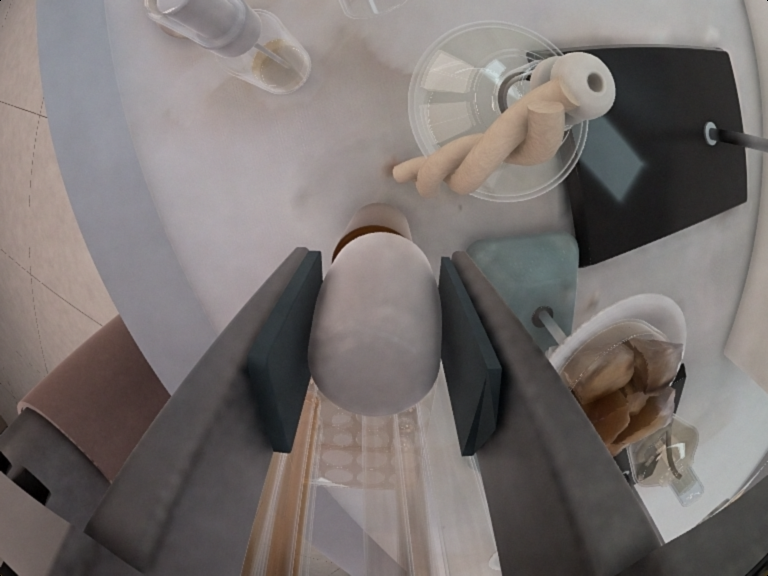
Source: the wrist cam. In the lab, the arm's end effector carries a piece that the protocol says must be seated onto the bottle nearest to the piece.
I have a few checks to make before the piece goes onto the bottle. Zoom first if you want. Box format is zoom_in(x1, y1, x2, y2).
zoom_in(240, 170, 520, 450)
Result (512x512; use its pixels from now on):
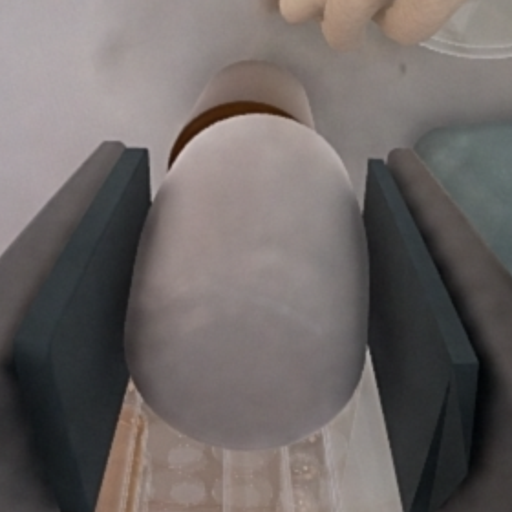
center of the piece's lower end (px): (258, 204)
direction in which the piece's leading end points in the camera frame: [0.03, -0.39, 0.92]
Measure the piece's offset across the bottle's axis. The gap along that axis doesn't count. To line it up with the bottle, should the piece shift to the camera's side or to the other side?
the other side
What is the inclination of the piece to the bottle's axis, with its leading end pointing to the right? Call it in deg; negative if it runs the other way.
2
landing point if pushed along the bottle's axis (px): (259, 158)
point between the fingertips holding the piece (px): (255, 220)
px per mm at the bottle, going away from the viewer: 4.8
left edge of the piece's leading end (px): (165, 199)
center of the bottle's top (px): (246, 183)
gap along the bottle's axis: 0.0236 m
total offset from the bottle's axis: 0.0058 m
